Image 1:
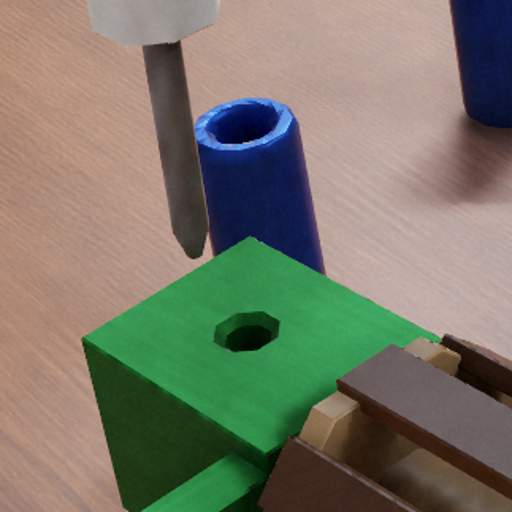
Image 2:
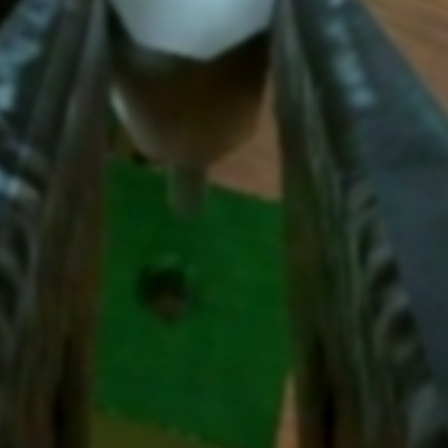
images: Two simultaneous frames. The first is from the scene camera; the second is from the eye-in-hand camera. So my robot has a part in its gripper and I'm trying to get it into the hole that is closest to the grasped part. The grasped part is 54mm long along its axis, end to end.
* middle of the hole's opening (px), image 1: (246, 331)
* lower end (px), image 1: (195, 256)
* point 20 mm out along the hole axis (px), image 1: (219, 196)
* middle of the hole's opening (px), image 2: (168, 289)
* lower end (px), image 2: (188, 212)
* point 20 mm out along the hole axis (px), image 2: (169, 221)
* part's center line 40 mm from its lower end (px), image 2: (191, 53)
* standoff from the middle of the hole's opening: 13 mm
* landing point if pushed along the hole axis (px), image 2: (186, 257)
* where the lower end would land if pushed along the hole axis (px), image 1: (214, 344)
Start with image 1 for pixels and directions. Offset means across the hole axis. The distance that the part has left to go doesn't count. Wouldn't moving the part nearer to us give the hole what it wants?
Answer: No
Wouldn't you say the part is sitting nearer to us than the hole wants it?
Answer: Yes
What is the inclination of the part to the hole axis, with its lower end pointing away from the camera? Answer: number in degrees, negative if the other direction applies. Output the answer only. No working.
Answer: -2
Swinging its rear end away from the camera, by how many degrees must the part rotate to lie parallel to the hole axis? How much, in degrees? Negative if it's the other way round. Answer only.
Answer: -2
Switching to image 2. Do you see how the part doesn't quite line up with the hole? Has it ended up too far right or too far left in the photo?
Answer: It's ended up too far right.
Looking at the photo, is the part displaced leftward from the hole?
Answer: No
